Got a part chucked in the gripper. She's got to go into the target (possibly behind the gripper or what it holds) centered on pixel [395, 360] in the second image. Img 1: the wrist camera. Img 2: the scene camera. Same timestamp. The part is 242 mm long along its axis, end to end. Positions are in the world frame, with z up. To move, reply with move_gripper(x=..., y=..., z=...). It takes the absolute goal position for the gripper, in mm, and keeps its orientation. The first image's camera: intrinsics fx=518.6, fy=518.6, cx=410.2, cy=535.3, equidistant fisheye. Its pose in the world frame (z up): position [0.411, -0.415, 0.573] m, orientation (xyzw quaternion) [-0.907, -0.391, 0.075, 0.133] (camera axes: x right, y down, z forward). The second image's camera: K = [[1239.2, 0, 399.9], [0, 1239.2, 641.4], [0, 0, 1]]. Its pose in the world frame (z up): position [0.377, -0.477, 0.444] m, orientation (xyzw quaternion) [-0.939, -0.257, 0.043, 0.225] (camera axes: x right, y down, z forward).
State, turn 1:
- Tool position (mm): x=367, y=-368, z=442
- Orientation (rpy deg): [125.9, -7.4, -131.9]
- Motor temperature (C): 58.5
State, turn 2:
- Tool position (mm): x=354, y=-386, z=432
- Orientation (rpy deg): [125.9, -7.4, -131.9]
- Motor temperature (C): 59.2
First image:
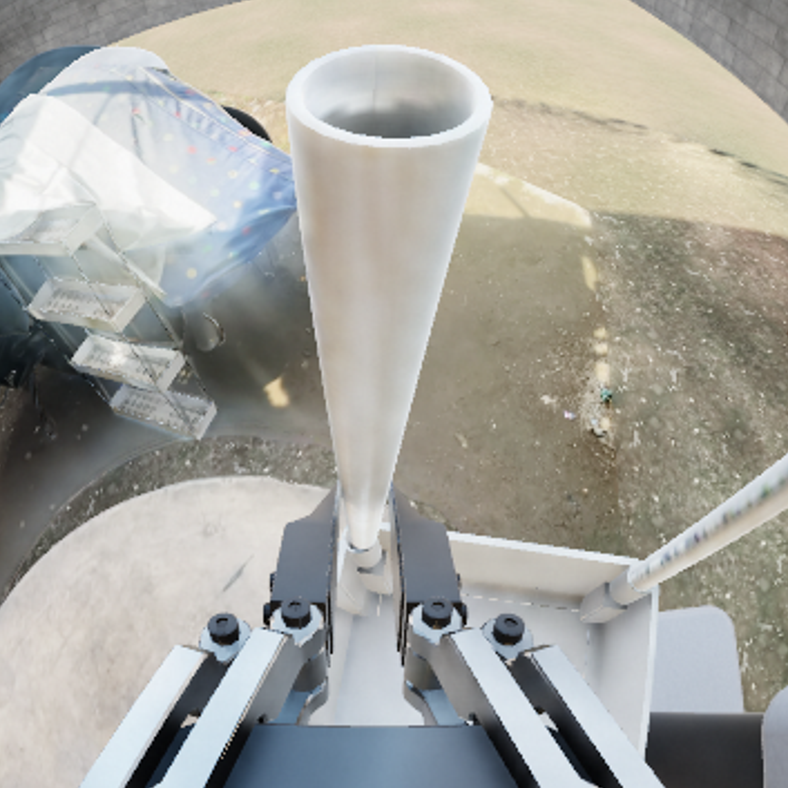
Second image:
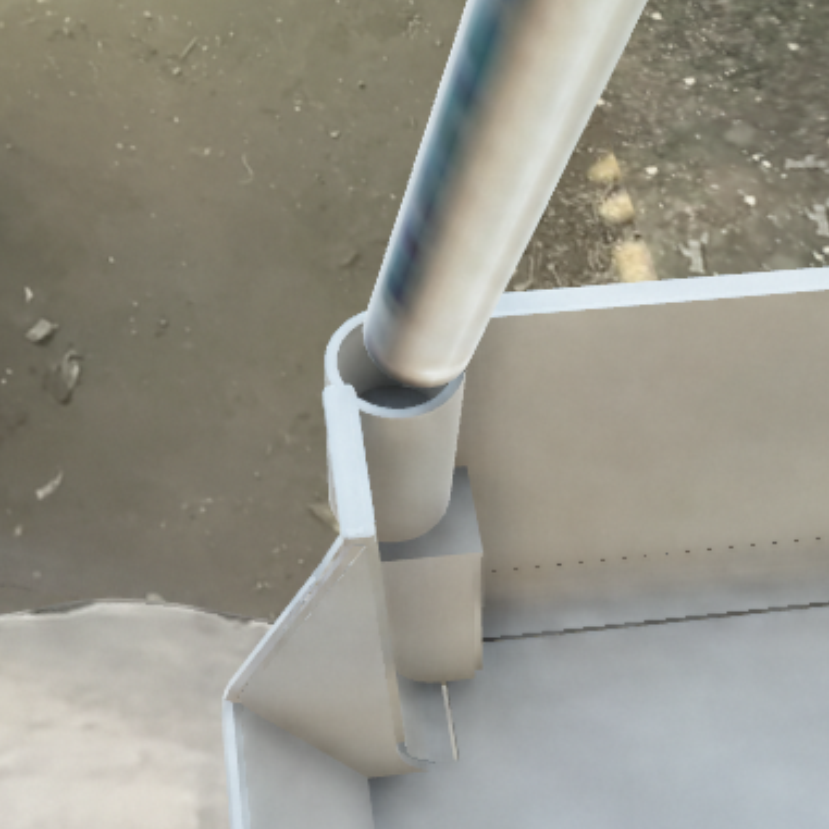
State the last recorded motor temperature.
59.2 C

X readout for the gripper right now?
354

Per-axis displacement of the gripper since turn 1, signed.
x=-13, y=-18, z=-10

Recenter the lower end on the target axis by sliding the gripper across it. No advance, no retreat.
move_gripper(x=352, y=-388, z=432)
